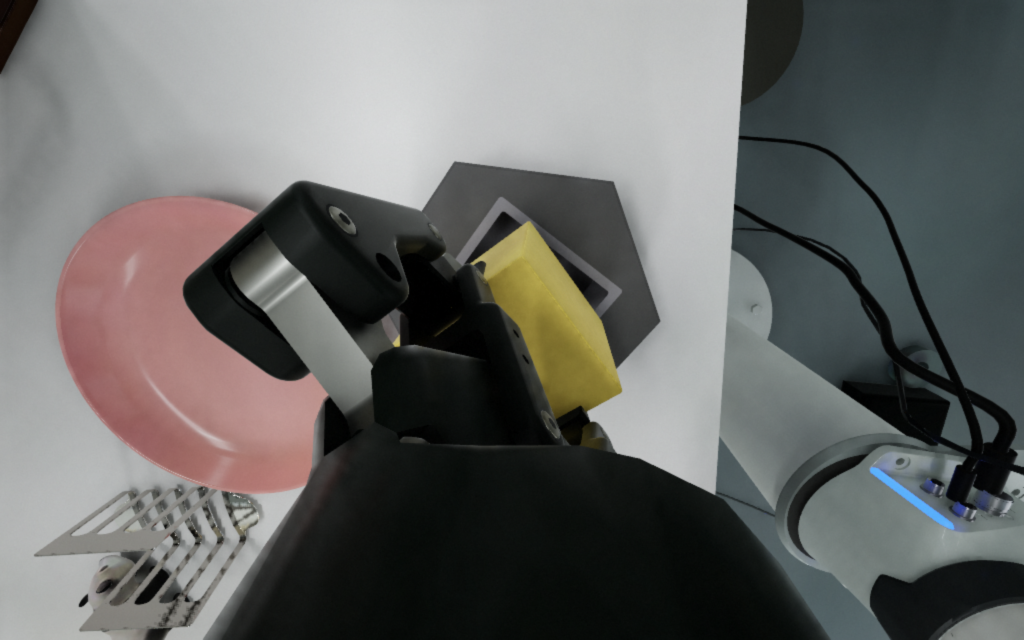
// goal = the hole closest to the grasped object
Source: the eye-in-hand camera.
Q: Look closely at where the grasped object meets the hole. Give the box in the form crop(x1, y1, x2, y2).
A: crop(350, 110, 730, 490)
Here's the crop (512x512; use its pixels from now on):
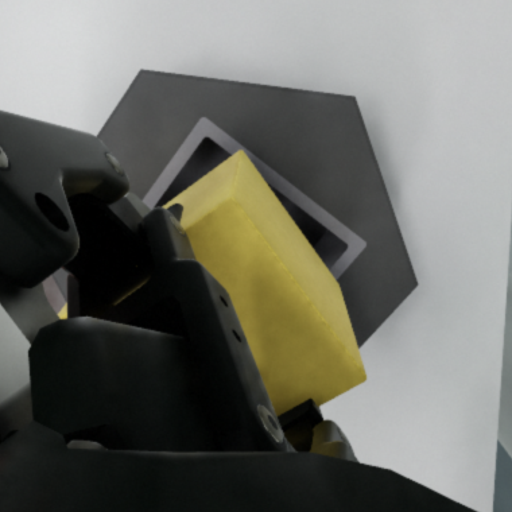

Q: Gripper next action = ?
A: Tilt the grasped object's back end 2.1° right and 4.5° toward the camera, pivoting on its leading end. Roll it 16.6° counterclockwise, as seen from its back end. Then push it straight in.

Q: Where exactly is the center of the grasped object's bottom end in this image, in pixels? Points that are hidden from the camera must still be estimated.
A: x=223, y=265

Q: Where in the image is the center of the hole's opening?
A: x=225, y=261

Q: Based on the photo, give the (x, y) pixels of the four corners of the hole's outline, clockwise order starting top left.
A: x=205, y=135, x=349, y=246, x=241, y=371, x=104, y=275

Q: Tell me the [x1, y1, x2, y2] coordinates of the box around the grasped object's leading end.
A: [107, 147, 340, 366]

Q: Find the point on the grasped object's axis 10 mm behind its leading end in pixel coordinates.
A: x=221, y=276

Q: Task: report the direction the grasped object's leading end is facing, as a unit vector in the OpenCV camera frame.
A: [0.07, -0.39, 0.92]

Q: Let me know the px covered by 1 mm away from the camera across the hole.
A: 2.6

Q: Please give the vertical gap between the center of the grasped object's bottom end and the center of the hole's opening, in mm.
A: 8 mm

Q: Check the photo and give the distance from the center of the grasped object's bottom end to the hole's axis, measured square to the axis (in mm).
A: 1 mm
